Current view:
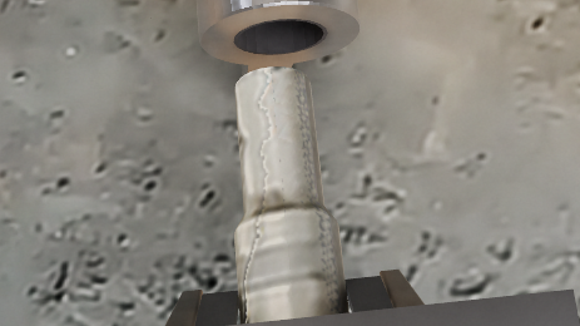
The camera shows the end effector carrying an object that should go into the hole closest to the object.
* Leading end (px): [272, 83]
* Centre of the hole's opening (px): [280, 37]
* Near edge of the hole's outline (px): [279, 20]
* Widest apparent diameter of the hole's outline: 86 px
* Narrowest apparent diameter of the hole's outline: 32 px
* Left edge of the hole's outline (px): [237, 41]
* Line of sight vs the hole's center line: 68 deg
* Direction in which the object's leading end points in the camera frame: [-0.10, -0.91, 0.39]
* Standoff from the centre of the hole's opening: 11.3 mm
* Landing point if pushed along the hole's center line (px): [268, 38]
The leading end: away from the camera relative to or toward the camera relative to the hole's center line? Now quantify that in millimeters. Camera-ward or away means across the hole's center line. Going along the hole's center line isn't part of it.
0.0 mm
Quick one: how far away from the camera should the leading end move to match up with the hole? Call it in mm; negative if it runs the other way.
0.0
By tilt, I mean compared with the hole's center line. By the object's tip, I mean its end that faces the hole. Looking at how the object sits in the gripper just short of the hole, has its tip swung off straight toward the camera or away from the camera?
Its tip has swung 8° away from the camera.
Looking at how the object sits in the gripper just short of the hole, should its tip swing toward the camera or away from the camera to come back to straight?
Its tip should swing 8° toward the camera.
